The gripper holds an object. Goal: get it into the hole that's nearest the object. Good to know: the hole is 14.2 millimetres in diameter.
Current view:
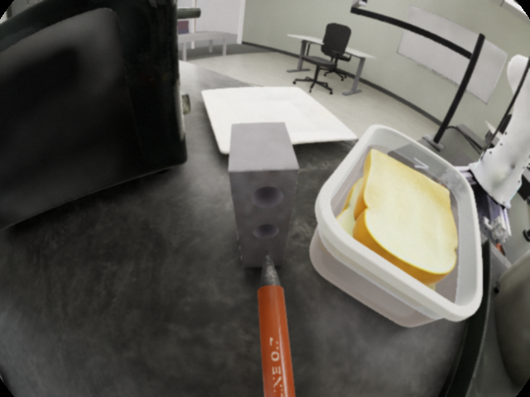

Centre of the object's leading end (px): (267, 250)
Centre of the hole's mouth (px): (266, 231)
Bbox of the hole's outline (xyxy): [253, 224, 279, 238]
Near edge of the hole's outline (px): (265, 224)
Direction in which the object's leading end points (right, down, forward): [-0.07, -0.70, 0.71]
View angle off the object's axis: 58°
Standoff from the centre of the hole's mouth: 11.5 mm
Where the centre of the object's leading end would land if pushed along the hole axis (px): (265, 232)
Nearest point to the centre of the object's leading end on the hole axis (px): (268, 250)
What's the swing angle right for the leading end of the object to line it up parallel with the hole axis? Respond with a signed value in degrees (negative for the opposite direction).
-1
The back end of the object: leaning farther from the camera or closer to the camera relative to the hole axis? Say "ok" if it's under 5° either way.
ok
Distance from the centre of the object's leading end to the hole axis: 0.6 mm
